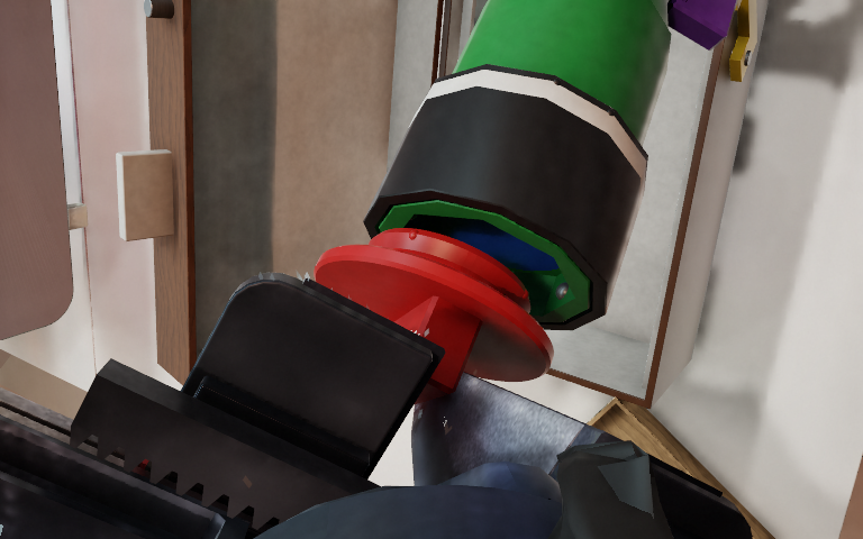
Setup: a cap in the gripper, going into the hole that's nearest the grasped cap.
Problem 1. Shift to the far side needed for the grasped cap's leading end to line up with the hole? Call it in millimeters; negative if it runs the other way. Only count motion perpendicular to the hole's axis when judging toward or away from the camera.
0.6
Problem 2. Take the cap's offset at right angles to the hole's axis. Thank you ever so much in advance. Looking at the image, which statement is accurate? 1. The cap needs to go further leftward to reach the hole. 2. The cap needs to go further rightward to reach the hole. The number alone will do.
2
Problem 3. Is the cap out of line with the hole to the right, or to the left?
left
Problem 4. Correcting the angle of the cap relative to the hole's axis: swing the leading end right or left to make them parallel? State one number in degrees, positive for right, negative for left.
-0.4
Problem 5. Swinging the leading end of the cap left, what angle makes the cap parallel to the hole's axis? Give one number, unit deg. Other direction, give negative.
0.4
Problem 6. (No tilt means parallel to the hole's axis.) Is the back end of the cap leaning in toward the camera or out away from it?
away
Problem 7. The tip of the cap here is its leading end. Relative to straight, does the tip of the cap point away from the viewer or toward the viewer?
toward
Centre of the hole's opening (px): [481, 268]
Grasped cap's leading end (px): [450, 274]
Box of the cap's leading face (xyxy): [371, 225, 532, 316]
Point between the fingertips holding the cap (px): [407, 361]
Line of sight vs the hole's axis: 64.9 deg
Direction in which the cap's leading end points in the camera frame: [0.37, -0.85, 0.37]
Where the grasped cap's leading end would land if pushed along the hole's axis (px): [457, 257]
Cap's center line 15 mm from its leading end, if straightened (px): [427, 329]
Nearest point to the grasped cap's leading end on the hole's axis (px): [474, 285]
